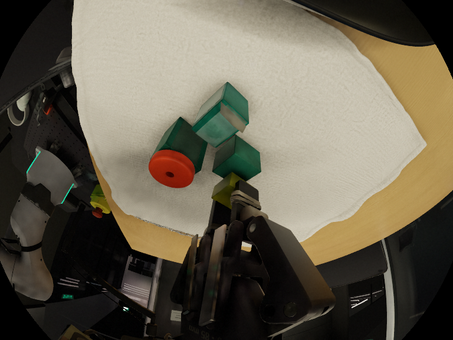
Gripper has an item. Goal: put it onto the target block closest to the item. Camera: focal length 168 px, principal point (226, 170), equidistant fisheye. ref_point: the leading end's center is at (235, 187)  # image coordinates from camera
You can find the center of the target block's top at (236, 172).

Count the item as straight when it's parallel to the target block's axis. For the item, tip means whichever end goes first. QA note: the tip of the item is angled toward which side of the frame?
Right

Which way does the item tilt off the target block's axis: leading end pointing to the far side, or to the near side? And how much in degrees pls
Far side, 6.5°

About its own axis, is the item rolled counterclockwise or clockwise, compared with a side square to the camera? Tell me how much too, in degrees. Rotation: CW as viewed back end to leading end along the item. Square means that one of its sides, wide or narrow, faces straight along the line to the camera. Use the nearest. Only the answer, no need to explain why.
Clockwise, 34.1°

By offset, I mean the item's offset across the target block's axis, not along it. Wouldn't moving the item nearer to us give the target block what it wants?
Yes

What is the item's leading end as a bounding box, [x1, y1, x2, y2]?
[214, 171, 257, 200]

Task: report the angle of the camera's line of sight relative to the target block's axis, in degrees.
49.0°

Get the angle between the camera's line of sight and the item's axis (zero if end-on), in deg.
47.9°

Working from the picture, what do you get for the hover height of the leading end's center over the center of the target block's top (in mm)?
5.9 mm

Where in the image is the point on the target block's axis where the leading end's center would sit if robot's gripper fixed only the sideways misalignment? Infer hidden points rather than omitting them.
(236, 177)

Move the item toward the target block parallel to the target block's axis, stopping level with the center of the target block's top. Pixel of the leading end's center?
(235, 182)
